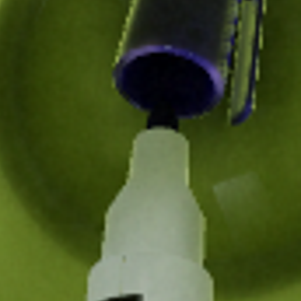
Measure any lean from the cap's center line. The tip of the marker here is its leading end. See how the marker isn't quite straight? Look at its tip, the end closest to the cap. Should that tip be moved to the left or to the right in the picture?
Right
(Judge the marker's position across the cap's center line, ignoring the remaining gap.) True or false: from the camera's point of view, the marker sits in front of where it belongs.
False
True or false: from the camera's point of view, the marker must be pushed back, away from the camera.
False
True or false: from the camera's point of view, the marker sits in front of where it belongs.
False
